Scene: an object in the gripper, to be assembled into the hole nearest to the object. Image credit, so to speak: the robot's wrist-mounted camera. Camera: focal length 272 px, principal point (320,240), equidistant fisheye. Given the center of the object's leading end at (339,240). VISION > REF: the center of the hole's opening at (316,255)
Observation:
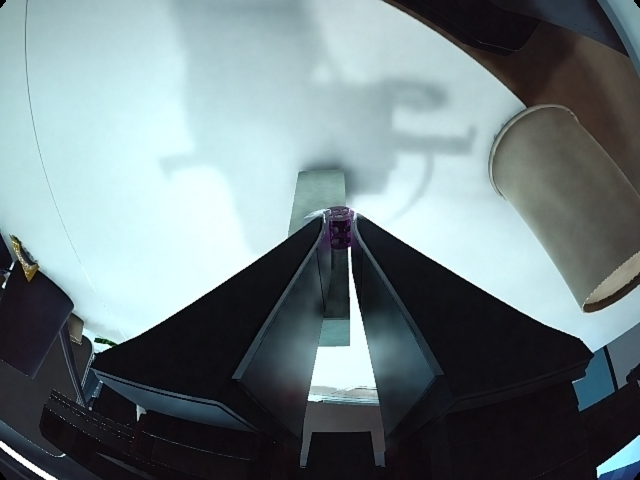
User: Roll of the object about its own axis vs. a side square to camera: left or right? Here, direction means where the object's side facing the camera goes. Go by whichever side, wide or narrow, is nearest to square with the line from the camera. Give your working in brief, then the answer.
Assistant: Across its leading end, its midline runs from (324,242) to (354,238)
Square to the camera, that would run from (324,241) to (354,240)
So it's rolled about 9° right
=> Right

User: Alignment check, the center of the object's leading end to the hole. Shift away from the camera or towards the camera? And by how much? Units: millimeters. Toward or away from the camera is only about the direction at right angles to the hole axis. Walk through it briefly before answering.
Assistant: Leading end at (339,240), hole at (316,255)
Gap along the axis ≈ 4.9 mm
Pushed straight in, it lands at (339,248)
Its miss has a component of 4.0 px away from the camera
Scale that way ≈ 1.93 px/mm
Offset = 4.0 / 1.93 = 2.1 mm
=> Towards, 2.1 mm

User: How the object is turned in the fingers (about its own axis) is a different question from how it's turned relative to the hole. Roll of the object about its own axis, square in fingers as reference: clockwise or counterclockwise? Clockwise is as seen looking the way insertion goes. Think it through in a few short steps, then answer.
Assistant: Across its leading end, its midline runs from (324,242) to (354,238)
Square in the fingers, that would run from (324,241) to (354,240)
So it's rolled about 10° counterclockwise
=> Counterclockwise

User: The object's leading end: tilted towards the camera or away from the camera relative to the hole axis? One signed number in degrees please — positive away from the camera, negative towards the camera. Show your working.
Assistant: If it were straight, the object would be seen about 42° from end-on
It's seen about 57° from end-on
Its back end leans 57 - 42 = 15° away from the camera, so its leading end points towards the camera
=> -15

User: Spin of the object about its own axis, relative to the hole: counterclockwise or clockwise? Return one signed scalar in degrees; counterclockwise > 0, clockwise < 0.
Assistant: 11

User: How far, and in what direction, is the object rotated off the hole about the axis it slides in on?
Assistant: 11 degrees counterclockwise

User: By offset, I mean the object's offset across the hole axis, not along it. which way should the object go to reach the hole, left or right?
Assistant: left

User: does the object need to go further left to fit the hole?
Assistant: yes
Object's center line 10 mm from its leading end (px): (338,217)
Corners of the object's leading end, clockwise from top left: (322,234), (350,231), (357,247), (326,251)
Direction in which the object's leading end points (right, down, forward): [0.07, 0.84, 0.54]
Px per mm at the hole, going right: 2.5
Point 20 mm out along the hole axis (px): (310,217)
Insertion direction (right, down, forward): [0.09, 0.68, 0.73]
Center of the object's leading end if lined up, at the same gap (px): (315,247)
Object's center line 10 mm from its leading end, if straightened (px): (338,221)
